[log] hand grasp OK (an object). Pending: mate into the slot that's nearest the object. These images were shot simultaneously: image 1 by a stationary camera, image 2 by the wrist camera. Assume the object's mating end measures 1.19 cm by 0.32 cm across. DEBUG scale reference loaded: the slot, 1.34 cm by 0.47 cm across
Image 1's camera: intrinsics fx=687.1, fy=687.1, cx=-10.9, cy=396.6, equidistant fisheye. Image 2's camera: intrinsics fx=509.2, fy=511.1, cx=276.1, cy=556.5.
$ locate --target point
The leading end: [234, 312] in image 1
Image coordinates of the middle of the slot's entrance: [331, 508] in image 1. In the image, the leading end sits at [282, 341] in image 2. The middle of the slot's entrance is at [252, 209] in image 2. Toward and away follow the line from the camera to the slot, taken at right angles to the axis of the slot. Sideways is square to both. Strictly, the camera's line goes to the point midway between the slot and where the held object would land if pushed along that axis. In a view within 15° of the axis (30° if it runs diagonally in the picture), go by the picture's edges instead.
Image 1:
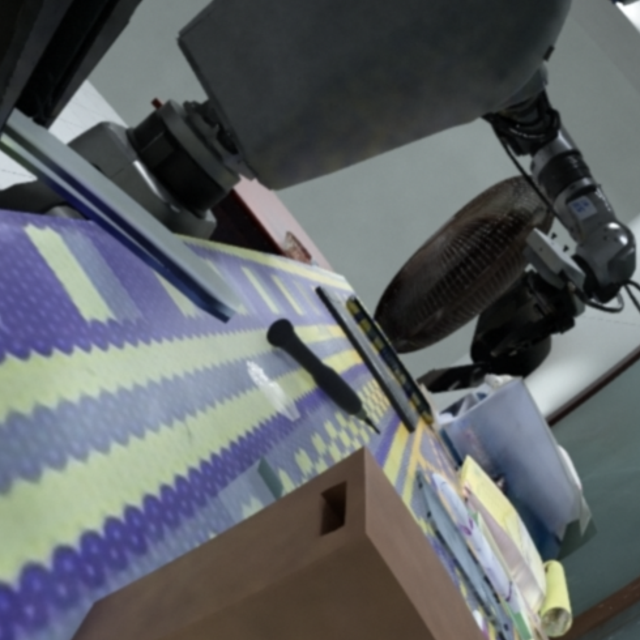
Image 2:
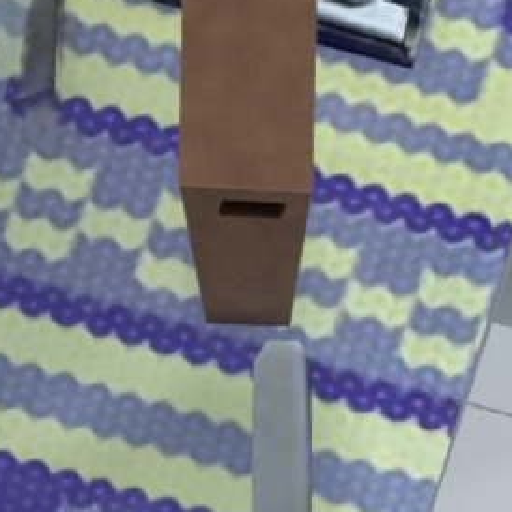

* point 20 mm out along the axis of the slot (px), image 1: [244, 390]
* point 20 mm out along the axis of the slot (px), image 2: [250, 309]
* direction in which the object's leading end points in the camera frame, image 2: [0.00, -0.99, -0.17]
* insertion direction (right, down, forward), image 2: [0.02, -1.00, 0.00]
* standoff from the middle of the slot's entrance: 29 mm
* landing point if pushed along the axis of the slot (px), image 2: [285, 185]
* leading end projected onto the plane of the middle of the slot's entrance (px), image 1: [376, 504]

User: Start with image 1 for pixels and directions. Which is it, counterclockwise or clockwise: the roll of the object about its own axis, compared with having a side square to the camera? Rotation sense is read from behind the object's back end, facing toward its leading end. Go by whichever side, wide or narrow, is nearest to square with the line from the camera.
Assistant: clockwise

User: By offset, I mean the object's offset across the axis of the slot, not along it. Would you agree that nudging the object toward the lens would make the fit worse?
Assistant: Yes

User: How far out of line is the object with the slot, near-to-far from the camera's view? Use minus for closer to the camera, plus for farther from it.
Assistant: -8 mm

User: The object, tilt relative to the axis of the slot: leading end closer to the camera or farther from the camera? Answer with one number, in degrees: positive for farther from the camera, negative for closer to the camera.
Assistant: -1

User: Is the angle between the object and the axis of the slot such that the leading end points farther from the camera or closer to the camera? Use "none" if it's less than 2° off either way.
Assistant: none

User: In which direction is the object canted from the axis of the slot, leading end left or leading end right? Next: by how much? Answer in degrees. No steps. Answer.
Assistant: 9° right

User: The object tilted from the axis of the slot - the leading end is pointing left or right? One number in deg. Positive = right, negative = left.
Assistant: 9
